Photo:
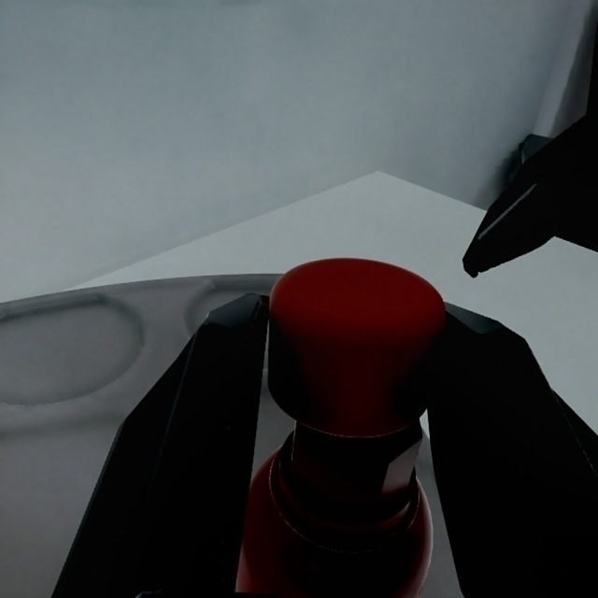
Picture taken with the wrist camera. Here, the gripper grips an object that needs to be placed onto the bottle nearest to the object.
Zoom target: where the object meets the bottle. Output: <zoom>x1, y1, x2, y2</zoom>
<zoom>210, 230, 510, 530</zoom>
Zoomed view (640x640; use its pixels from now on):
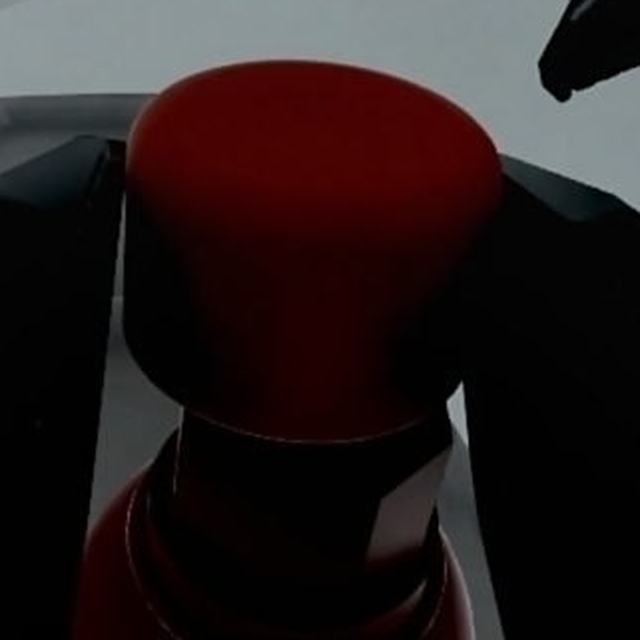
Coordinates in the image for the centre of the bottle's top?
(317, 386)
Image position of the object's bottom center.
(294, 328)
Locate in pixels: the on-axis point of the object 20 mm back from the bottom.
(316, 126)
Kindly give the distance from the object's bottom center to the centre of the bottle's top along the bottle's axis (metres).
0.005 m
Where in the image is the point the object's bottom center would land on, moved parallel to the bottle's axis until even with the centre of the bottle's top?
(287, 365)
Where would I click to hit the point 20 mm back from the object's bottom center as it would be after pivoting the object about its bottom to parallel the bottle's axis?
(327, 141)
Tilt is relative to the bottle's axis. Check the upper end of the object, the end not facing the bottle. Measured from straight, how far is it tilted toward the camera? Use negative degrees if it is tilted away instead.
-6°
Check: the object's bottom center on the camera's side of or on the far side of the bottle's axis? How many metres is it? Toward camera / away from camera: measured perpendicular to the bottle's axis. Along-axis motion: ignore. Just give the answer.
far side, 0.002 m
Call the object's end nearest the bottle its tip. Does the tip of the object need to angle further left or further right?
Further left
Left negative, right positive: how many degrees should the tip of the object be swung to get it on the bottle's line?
-3°
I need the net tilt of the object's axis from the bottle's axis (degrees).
7°
